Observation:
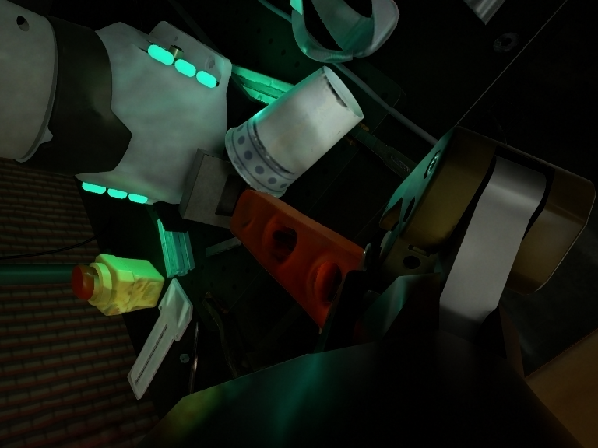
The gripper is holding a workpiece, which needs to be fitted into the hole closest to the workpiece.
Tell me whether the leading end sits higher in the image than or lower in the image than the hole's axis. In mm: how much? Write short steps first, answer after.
Leading end at (245, 209), hole at (231, 196)
Gap along the axis ≈ 37.6 mm
Pushed straight in, it lands at (231, 196)
Its miss has a component of 0.1 px up in the image
Scale that way ≈ 1.08 px/mm
Offset = 0.1 / 1.08 = 0.1 mm
So: 0.1 mm higher

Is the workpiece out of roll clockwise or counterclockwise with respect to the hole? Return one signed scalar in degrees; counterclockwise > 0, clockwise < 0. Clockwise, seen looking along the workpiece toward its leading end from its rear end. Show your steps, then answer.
Across its leading end, its midline runs from (239, 224) to (250, 194)
Matched to the hole, that would run from (239, 224) to (250, 193)
So it's rolled about 2° clockwise
So: -2

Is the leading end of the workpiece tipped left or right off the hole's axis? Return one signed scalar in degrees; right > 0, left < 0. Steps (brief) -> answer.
Leading end at (245, 209)
50 mm back along its center line: (272, 230)
If it were straight, that would be at (267, 231)
The difference has a component of 4.8 px right
At about 1.38 px/mm, that's 4.8 / 1.38 = 3.5 mm
Its rear end leans asin(3.5 / 50) = 4° that way, so its leading end points left
So: -4

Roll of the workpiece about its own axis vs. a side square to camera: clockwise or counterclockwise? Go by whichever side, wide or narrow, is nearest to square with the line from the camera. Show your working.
Across its leading end, its midline runs from (239, 224) to (250, 194)
Square to the camera, that would run from (234, 222) to (255, 196)
So it's rolled about 20° counterclockwise
So: counterclockwise
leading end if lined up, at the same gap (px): (245, 209)
